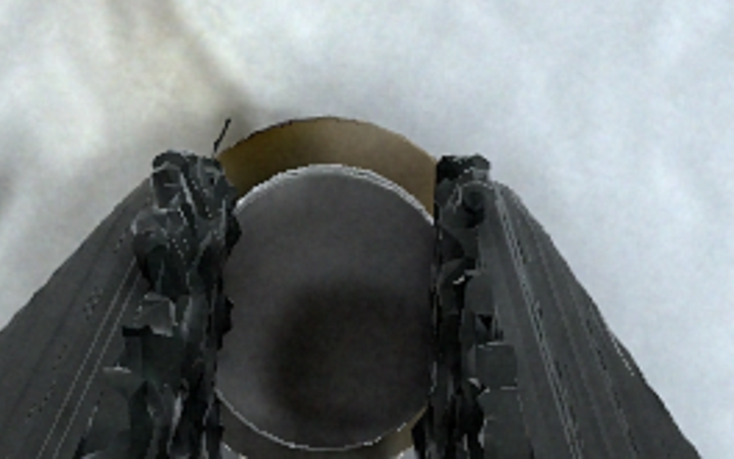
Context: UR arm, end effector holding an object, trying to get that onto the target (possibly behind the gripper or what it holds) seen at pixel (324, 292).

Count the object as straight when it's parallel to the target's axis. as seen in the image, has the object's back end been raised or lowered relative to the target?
it's been lowered.
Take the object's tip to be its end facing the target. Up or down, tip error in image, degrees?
Up 6°
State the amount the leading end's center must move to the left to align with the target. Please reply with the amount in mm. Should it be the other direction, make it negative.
0.2
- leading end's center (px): (327, 297)
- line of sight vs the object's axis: 11 degrees
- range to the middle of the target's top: 11.2 cm
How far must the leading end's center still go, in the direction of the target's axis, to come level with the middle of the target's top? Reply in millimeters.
Hard to tell when looking along the axis: probably 3 to 15 mm. A look from the side would help.
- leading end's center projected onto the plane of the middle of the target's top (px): (326, 290)
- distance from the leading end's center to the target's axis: 0.2 mm
